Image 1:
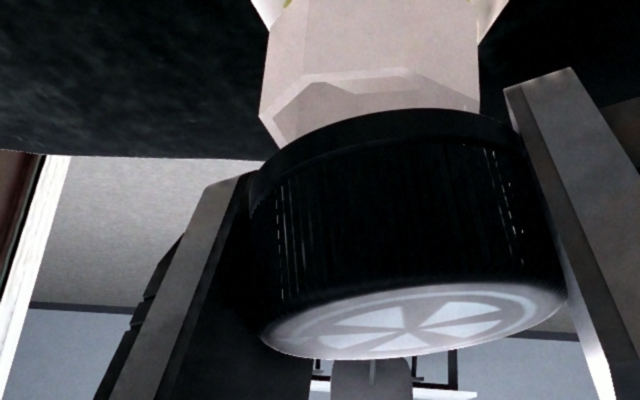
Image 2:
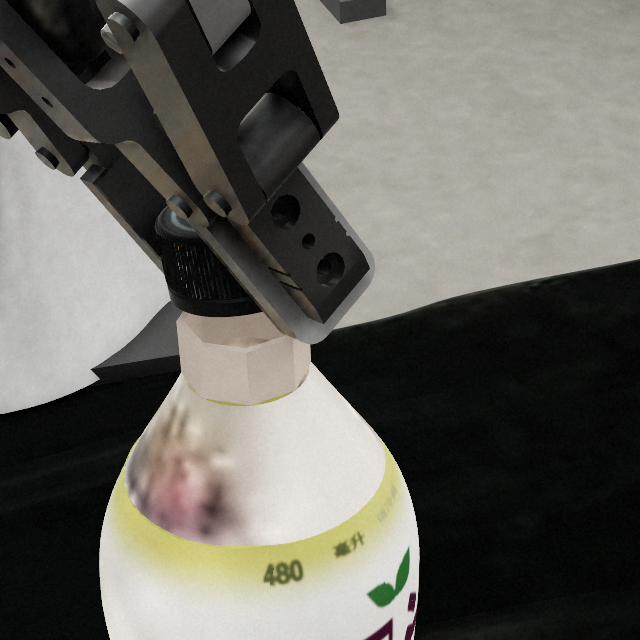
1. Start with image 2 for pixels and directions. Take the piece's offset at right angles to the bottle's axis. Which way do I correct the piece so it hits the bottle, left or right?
left
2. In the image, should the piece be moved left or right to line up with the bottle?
Left
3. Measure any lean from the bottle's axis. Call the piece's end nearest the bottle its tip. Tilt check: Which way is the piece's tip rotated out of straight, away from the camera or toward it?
The tip is rotated 8° toward the camera.
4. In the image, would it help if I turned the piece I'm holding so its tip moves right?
No
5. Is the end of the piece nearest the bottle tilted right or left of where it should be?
right
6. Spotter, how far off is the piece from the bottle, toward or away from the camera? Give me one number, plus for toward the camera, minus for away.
-2.7 mm
